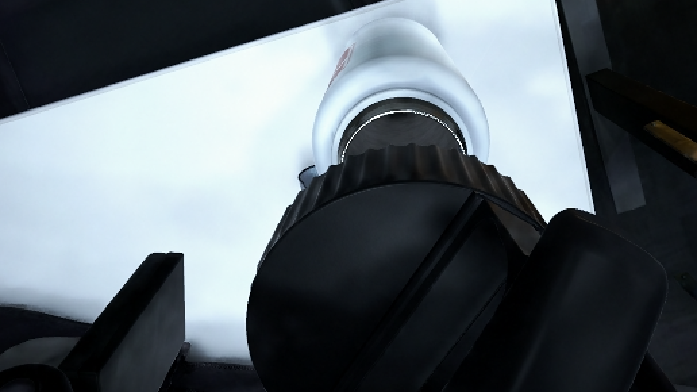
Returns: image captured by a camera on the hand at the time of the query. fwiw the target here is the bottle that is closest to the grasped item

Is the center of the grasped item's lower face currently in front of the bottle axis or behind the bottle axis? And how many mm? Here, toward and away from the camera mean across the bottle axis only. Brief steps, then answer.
Leading end at x=410, y=274, bottle at x=403, y=171
Gap along the axis ≈ 107.2 mm
Pushed straight on, it lands at x=398, y=137
Its miss has a component of 34.9 px toward the viewer
Scale that way ≈ 2.14 px/mm
Offset = 34.9 / 2.14 = 16.3 mm
Final answer: In front, 16.3 mm
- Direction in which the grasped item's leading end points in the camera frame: [-0.01, -0.33, 0.94]
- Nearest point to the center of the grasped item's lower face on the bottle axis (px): x=418, y=329
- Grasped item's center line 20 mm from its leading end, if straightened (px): x=415, y=327
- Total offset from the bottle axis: 16.3 mm
